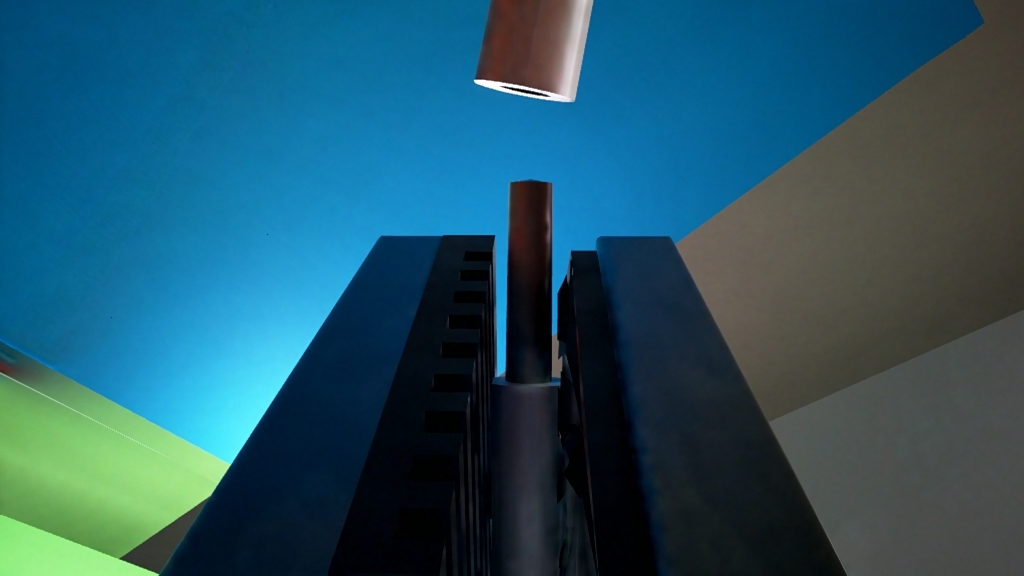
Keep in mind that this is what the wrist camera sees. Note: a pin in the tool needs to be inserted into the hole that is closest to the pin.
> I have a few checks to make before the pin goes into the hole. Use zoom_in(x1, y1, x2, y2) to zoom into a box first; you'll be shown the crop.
zoom_in(180, 0, 730, 550)
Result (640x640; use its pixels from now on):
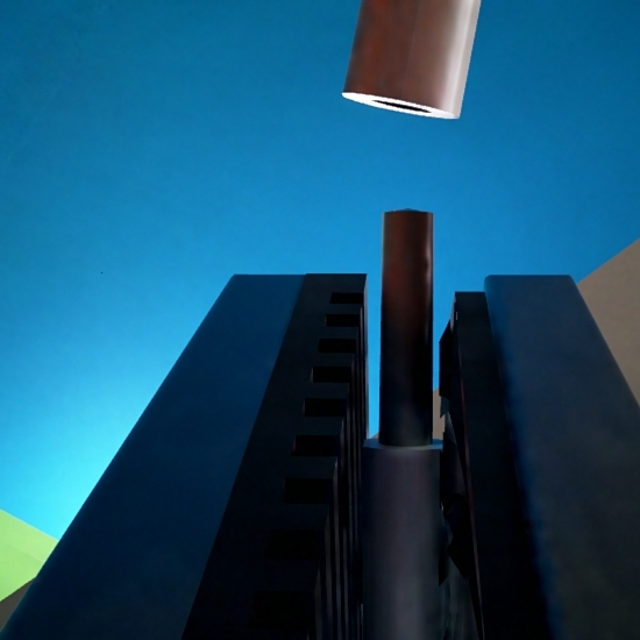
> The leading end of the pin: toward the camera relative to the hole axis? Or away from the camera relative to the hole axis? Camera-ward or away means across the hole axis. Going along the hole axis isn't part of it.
Away
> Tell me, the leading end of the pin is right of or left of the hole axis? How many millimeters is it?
Right, 1.8 mm
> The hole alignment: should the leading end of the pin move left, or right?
Left
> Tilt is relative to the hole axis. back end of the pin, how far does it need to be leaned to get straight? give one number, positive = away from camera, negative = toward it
+4°
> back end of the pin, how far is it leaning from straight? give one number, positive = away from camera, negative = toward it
-4°
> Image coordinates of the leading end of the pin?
(408, 208)
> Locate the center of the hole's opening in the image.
(402, 104)
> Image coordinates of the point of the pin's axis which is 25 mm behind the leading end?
(404, 603)
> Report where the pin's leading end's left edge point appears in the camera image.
(382, 208)
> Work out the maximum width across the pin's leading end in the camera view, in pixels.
52 px
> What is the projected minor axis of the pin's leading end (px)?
5 px
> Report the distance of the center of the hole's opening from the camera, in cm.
5.9 cm
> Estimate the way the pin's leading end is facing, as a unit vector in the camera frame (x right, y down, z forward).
[0.01, -1.00, -0.02]
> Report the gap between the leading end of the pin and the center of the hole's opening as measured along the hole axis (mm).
5.0 mm
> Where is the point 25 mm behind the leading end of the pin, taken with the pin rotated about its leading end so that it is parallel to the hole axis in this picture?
(316, 584)
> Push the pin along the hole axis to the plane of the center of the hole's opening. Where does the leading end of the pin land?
(427, 129)
